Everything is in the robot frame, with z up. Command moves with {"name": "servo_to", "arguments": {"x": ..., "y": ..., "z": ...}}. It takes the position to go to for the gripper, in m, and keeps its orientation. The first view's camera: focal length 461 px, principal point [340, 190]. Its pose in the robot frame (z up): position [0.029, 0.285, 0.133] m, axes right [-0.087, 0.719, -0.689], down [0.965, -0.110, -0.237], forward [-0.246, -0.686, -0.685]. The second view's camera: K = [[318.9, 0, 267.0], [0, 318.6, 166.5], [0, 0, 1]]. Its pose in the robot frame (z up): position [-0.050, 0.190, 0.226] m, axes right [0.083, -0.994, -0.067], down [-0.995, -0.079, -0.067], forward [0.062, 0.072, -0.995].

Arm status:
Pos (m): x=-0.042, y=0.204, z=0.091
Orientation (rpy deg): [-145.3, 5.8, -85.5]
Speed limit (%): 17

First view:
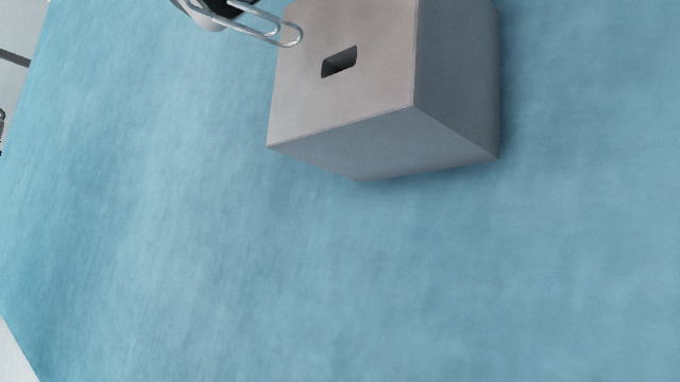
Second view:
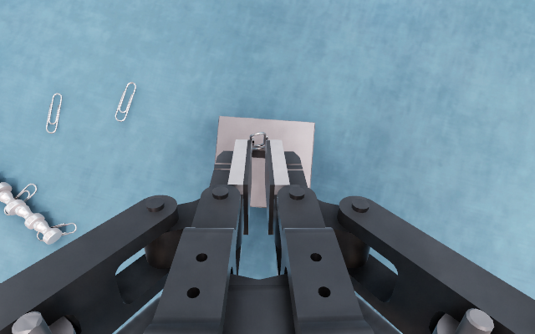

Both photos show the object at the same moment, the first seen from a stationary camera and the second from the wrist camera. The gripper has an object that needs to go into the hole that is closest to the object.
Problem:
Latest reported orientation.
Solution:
[-145.3, 5.8, -85.5]
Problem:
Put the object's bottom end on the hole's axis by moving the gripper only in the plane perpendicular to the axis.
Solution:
{"name": "servo_to", "arguments": {"x": -0.042, "y": 0.204, "z": 0.091}}
